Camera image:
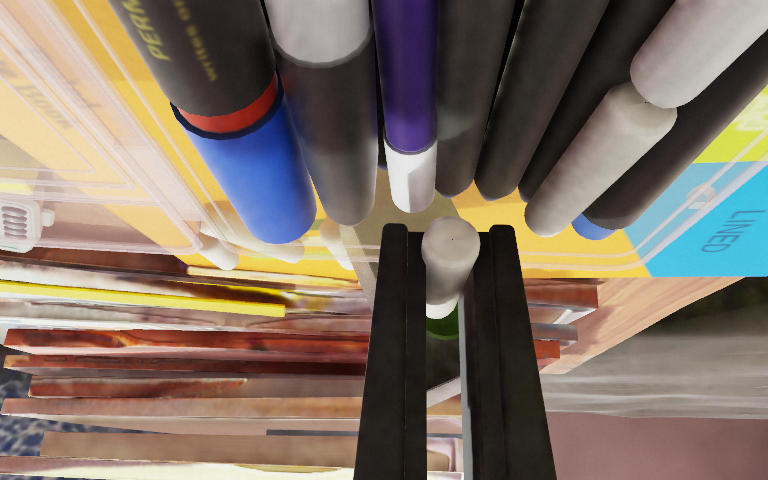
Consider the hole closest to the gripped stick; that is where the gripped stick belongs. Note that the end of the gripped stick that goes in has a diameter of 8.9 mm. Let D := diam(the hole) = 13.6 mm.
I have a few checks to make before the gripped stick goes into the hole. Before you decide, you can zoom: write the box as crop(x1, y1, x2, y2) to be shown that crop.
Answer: crop(380, 250, 510, 380)
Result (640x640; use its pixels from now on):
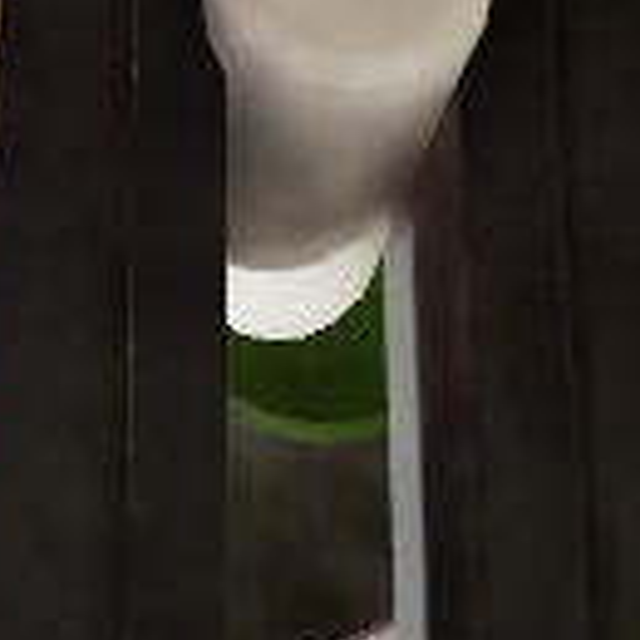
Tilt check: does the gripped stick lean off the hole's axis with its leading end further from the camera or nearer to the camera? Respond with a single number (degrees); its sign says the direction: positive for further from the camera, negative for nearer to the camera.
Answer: 0
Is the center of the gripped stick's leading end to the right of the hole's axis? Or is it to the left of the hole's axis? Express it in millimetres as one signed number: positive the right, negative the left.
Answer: -2
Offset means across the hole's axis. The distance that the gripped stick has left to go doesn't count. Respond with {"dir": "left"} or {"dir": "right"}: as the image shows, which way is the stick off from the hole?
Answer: {"dir": "left"}
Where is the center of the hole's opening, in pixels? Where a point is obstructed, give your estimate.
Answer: (321,265)
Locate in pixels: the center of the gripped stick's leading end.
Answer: (275,249)
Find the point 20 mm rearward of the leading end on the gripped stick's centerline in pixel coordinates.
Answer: (314,108)
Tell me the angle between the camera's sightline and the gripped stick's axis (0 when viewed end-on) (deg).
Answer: 16
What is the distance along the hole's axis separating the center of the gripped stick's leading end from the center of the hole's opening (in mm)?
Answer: 1
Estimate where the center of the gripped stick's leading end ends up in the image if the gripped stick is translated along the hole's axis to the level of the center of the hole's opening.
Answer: (273,254)
